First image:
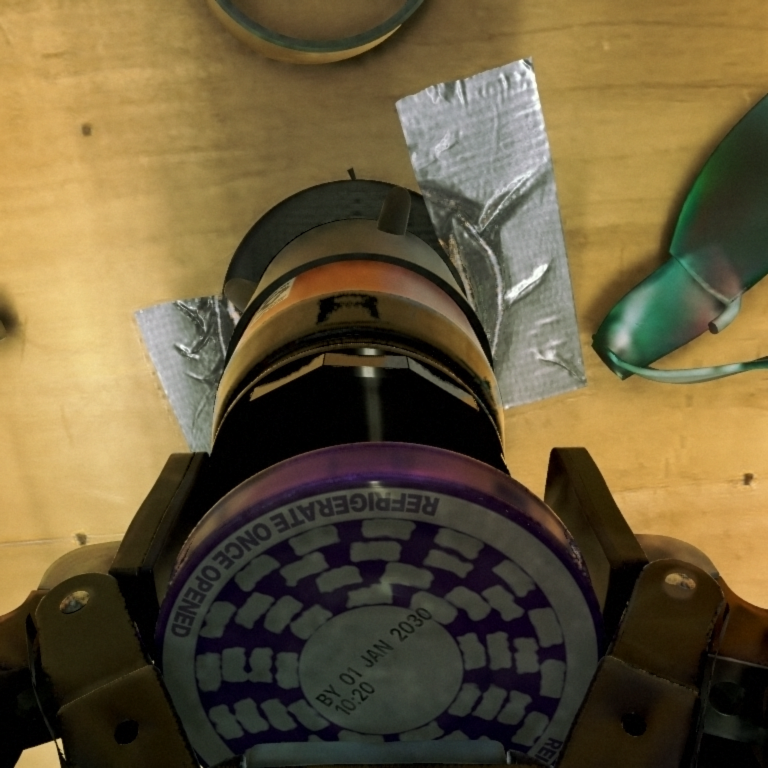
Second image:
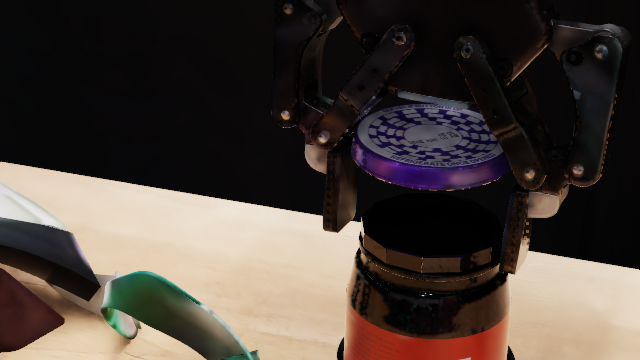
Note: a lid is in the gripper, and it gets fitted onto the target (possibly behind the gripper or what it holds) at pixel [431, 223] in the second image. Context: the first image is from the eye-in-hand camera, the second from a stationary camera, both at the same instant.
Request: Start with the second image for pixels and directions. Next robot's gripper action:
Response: Shift the lid 2 mm to the right and 6 mm nearer to the camera. Then push it straight on.
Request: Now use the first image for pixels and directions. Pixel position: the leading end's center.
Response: (380, 633)
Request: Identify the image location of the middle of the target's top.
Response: (360, 506)
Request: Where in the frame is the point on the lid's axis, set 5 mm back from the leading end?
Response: (380, 656)
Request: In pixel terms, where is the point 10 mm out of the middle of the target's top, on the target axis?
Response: (359, 536)
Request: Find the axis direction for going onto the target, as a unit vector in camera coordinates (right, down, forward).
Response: [-0.03, -0.36, 0.93]
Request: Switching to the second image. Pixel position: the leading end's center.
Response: (431, 153)
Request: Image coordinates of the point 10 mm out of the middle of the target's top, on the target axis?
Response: (432, 202)
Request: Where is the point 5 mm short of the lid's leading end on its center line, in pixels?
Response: (432, 142)
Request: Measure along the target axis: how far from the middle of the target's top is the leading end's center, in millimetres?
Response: 29 mm
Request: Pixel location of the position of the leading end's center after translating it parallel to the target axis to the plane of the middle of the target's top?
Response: (428, 216)
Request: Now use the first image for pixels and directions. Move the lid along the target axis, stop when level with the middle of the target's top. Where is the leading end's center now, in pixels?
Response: (376, 527)
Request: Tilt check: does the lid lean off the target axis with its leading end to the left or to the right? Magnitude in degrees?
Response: 1° right
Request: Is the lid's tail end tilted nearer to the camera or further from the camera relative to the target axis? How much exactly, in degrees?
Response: 1° nearer
